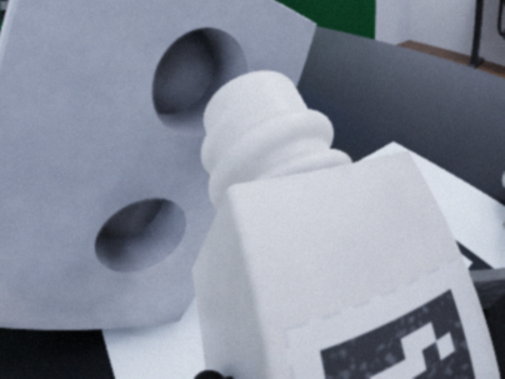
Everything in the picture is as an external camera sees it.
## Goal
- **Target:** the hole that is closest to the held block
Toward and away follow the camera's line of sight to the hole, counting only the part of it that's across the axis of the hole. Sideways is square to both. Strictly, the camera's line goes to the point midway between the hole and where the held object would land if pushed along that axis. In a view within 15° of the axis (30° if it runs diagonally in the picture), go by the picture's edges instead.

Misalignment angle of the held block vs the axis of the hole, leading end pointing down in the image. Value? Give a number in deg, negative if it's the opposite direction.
-28
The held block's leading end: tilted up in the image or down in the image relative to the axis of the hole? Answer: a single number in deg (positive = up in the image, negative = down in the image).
+28
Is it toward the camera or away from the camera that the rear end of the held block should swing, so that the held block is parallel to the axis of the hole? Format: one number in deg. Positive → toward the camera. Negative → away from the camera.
-1
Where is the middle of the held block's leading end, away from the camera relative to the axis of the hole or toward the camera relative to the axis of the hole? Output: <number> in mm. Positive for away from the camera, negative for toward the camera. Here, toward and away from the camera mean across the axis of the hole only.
+2
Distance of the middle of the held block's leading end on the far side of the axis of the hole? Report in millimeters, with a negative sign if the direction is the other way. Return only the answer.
+2
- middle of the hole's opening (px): (203,84)
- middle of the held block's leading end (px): (250,108)
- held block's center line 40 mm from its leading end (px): (320,306)
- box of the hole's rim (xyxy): [152, 27, 247, 136]
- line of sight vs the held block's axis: 51°
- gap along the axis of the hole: 16 mm
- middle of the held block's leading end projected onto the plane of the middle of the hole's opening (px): (209,86)
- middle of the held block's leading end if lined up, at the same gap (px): (244,106)
